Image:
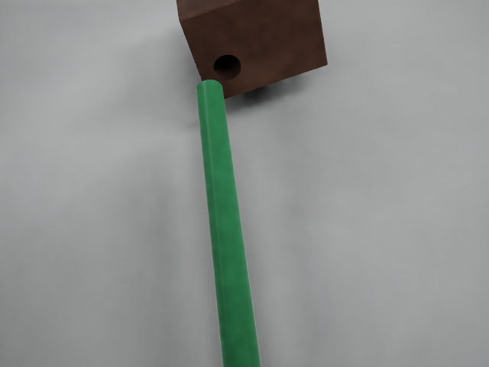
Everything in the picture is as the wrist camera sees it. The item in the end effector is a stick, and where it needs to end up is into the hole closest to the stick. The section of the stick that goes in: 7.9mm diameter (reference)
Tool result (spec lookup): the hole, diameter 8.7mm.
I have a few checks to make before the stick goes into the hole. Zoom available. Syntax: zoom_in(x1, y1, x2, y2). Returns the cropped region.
zoom_in(140, 40, 270, 170)
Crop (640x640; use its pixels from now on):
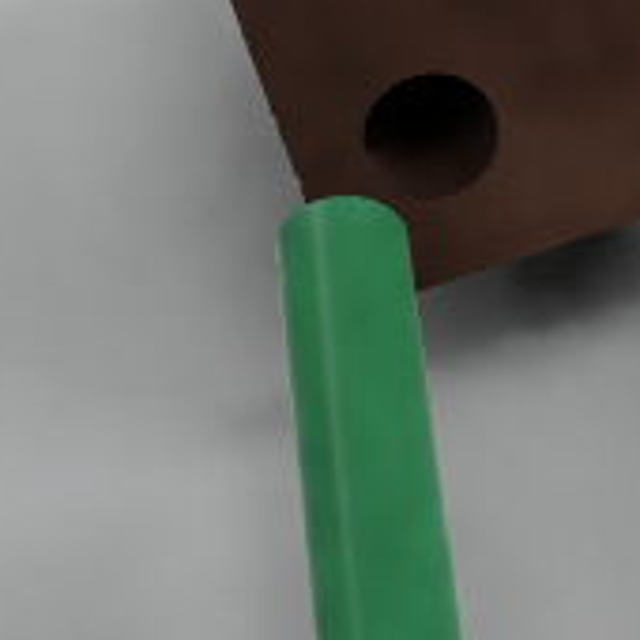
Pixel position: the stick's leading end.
(341, 244)
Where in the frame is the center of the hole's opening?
(431, 137)
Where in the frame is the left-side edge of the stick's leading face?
(277, 256)
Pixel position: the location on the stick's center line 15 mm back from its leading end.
(366, 443)
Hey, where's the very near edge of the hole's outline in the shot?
(415, 74)
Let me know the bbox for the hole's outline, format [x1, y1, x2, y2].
[363, 73, 498, 199]
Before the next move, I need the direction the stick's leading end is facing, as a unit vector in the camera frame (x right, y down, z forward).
[-0.13, -0.85, 0.51]
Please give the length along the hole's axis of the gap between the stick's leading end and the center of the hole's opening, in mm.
12
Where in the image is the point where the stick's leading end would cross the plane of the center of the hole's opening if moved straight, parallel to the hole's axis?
(322, 152)
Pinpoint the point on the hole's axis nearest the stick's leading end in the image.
(458, 227)
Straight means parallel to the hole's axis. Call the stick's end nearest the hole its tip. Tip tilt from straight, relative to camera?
17.8° toward the camera.
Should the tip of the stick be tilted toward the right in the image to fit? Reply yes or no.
no
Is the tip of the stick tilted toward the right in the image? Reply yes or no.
yes
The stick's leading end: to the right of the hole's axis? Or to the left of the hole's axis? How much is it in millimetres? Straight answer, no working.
7 mm left
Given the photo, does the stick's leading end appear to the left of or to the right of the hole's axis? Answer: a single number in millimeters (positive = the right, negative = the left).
-7
